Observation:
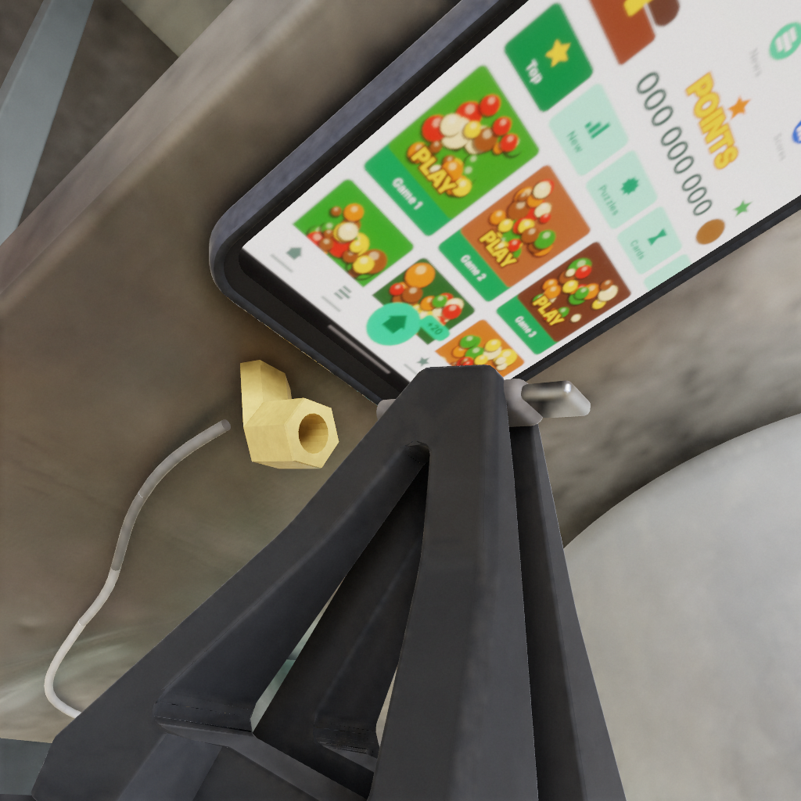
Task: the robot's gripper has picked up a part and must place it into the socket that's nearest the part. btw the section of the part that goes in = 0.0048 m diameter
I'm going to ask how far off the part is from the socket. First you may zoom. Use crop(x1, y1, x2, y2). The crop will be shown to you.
crop(200, 320, 400, 520)
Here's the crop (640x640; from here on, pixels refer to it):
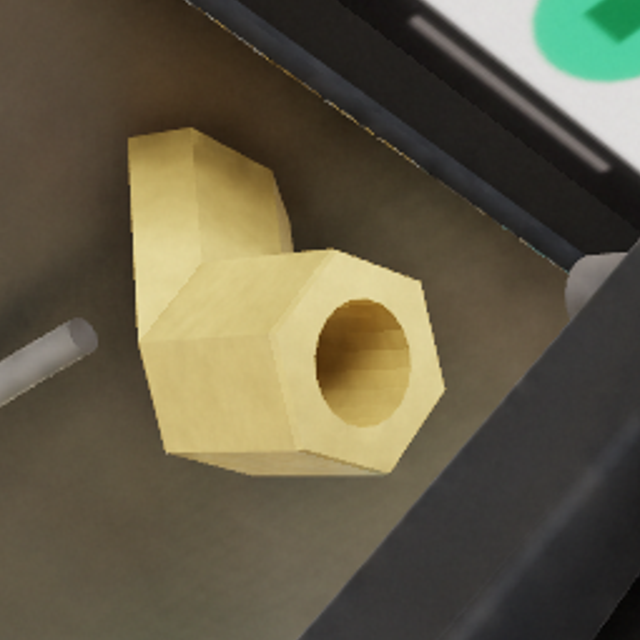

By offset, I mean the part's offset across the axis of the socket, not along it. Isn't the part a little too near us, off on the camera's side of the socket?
Yes

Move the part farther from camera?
Yes

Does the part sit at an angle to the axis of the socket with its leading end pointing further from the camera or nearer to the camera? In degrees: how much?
0°

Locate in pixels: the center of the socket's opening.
(363, 362)

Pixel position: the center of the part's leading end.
(593, 297)

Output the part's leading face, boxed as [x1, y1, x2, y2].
[565, 255, 621, 340]

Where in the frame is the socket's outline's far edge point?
(411, 359)

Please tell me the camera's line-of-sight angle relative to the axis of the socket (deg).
43

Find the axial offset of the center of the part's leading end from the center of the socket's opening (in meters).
0.026

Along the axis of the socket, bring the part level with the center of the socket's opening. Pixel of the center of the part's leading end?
(286, 320)
